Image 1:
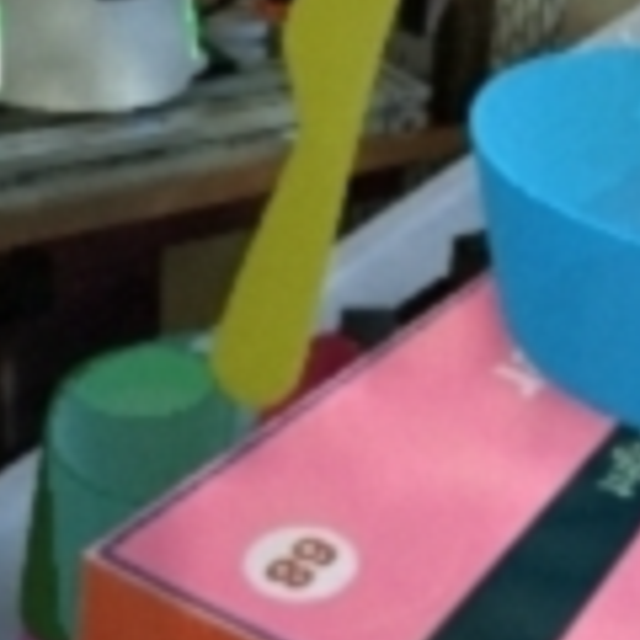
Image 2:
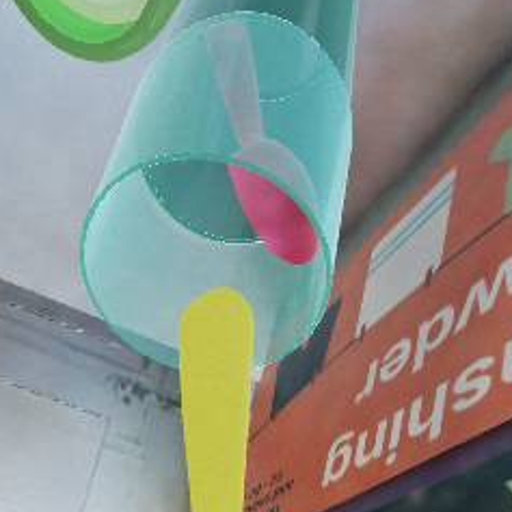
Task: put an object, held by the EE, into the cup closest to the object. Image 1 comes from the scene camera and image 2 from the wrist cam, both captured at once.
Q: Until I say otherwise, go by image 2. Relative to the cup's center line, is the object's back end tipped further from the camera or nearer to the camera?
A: further
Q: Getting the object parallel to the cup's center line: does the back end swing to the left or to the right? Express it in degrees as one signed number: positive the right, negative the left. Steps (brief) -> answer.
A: Leading end at [221, 288]
50 mm back along its center line: [217, 423]
If it were straight, that would be at [189, 413]
The difference has a component of 30.6 px to the right
At about 3.09 px/mm, that's 30.6 / 3.09 = 9.9 mm
Its back end leans asin(9.9 / 50) = 11° that way, so its leading end points to the left
=> -11
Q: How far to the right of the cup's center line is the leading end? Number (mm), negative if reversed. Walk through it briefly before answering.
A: Leading end at [221, 288], cup at [200, 284]
Gap along the axis ≈ 2.0 mm
Pushed straight in, it lands at [222, 283]
Its miss has a component of 20.8 px to the right
Scale that way ≈ 2.9 px/mm
Offset = 20.8 / 2.9 = 7.2 mm
=> +7.2
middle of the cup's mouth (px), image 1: [221, 412]
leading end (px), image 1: [250, 406]
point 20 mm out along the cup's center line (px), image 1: [224, 350]
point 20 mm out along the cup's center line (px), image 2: [188, 332]
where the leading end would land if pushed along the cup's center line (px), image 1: [249, 412]
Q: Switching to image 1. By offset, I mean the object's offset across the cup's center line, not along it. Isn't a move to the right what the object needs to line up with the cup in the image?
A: No
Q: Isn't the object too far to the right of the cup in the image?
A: Yes
